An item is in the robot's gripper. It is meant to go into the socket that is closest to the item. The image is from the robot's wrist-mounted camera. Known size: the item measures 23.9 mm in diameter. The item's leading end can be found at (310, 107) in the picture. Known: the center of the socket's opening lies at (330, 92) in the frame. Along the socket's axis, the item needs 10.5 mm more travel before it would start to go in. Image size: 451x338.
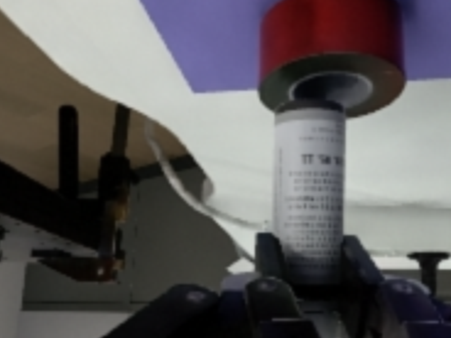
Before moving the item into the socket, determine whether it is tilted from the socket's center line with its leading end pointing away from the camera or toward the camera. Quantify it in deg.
toward, 10°
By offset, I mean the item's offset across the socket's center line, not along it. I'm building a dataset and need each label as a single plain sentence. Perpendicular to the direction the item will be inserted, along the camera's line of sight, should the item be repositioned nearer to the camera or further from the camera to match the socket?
It should be repositioned further from the camera.
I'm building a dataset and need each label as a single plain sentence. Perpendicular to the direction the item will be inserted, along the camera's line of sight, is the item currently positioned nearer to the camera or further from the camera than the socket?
It is positioned nearer to the camera.
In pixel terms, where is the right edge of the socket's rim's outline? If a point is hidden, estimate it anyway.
(368, 90)
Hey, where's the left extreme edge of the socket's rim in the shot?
(292, 94)
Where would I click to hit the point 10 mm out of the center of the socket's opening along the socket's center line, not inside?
(329, 119)
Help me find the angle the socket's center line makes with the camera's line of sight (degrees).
63°
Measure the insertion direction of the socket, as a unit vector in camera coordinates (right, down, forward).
[0.04, -0.99, 0.16]
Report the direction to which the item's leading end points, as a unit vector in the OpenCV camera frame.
[0.02, -1.00, -0.01]
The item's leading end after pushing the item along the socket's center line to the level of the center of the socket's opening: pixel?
(310, 78)
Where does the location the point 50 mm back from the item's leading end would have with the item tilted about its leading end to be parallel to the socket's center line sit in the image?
(308, 253)
